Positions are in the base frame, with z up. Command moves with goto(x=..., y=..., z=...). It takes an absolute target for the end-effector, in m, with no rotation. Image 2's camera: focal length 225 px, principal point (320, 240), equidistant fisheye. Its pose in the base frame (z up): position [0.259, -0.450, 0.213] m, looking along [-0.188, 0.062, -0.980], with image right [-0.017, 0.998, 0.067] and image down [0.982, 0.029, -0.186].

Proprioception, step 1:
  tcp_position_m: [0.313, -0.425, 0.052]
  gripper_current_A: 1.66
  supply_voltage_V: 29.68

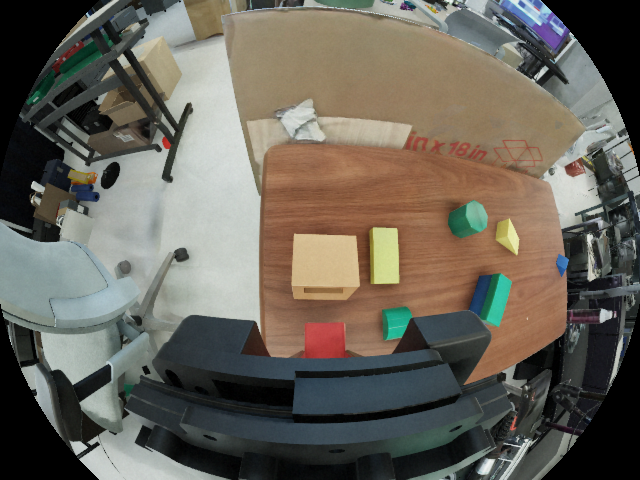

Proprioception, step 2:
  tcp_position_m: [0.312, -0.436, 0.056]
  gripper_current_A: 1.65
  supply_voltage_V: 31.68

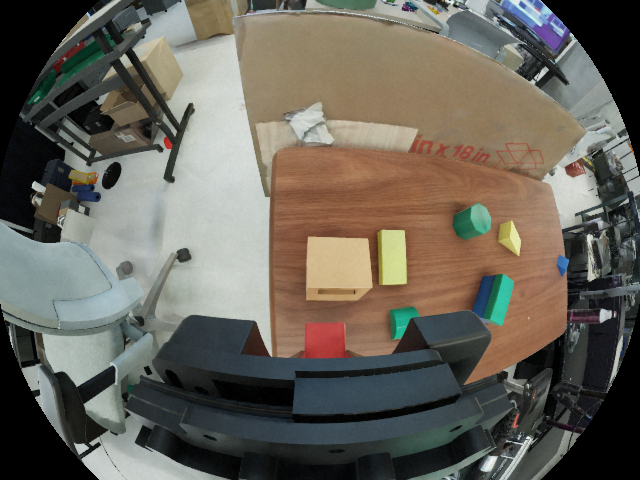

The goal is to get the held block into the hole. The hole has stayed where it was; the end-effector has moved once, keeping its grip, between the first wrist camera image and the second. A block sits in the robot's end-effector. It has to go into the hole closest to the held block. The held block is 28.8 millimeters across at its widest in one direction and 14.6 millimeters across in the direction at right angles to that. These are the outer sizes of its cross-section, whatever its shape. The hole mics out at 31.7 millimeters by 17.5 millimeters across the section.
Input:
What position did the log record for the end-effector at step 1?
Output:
[0.313, -0.425, 0.052]
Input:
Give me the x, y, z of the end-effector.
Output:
[0.312, -0.436, 0.056]
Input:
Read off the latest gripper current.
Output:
1.65 A
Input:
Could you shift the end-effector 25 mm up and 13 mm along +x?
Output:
goto(x=0.325, y=-0.436, z=0.081)
